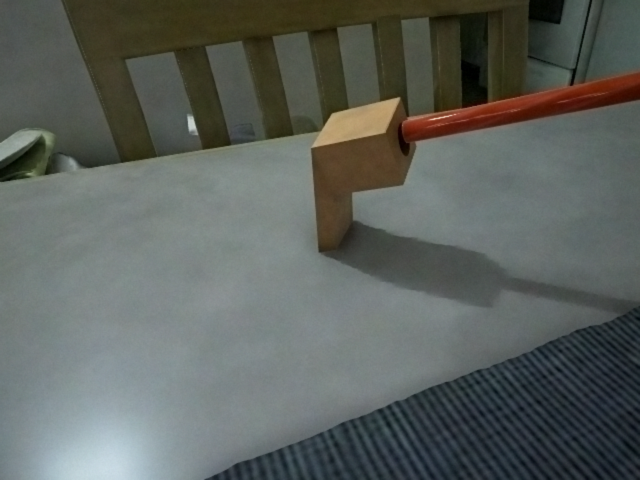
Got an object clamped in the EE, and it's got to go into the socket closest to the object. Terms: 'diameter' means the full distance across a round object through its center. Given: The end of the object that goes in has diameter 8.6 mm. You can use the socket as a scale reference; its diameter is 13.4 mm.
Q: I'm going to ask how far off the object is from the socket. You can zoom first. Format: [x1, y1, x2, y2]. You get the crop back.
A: [370, 90, 470, 190]
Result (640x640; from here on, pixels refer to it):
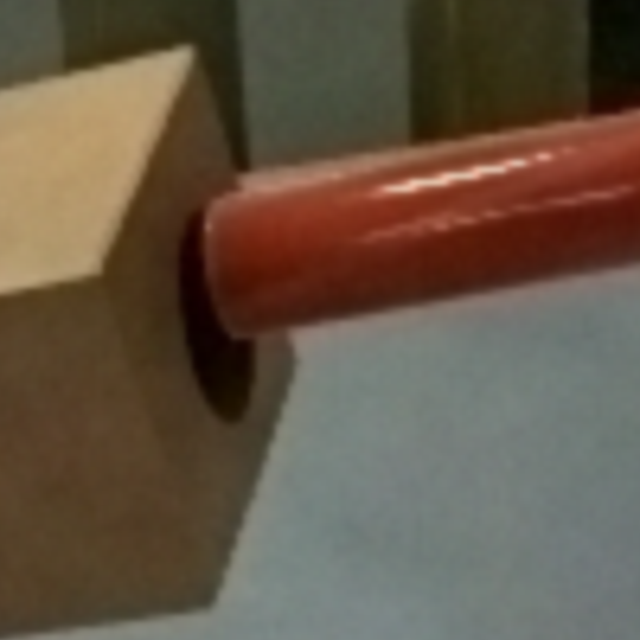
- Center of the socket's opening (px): [217, 317]
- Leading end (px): [225, 270]
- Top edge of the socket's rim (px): [200, 208]
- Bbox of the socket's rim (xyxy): [178, 208, 254, 425]
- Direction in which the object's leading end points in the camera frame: [-0.88, 0.08, 0.47]
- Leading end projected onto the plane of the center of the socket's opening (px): [197, 275]
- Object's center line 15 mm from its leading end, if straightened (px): [468, 221]
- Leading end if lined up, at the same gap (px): [244, 312]
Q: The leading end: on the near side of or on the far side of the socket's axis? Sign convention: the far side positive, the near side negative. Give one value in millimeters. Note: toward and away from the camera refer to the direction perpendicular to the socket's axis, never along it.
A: -2.5
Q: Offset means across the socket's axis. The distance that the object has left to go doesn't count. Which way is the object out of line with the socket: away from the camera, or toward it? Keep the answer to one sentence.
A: It is out of line toward the camera.
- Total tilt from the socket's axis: 1°
